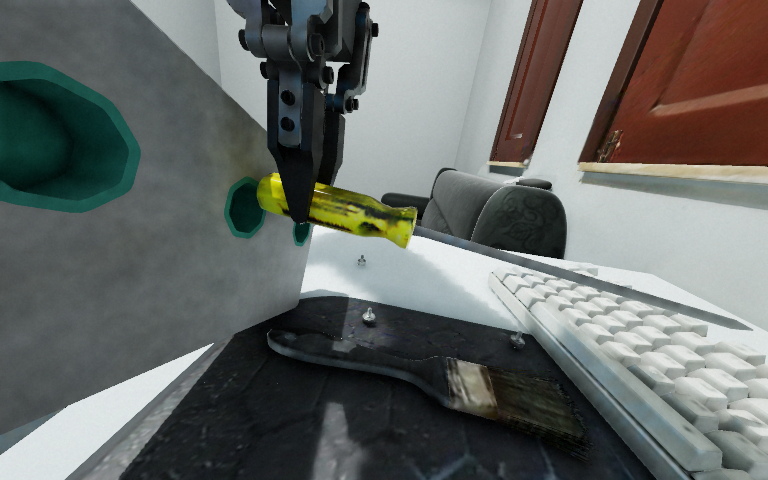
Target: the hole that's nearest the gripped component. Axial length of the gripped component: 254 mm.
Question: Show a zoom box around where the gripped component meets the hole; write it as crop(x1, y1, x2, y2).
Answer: crop(200, 80, 460, 340)
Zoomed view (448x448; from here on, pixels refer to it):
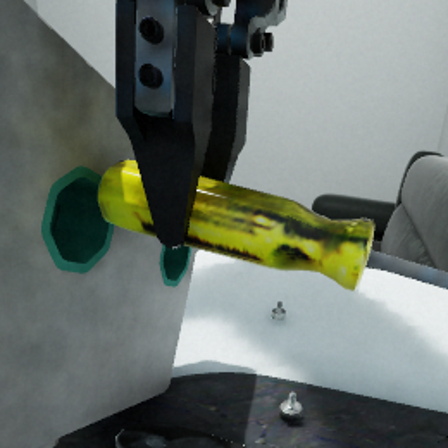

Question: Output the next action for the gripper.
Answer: Tilt the gripped component's tail end 6° up in the image, pivoting on its leading end. Move the gripped component 0.011 m down in the image and 0.008 m toward the camera. Then push it straight in.
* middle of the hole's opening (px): (83, 221)
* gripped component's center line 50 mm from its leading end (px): (258, 230)
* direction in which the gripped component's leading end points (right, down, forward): [-0.96, -0.27, 0.08]
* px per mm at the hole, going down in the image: 3.3
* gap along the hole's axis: 0.003 m
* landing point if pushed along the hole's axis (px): (104, 189)
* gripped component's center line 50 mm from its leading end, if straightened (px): (261, 214)
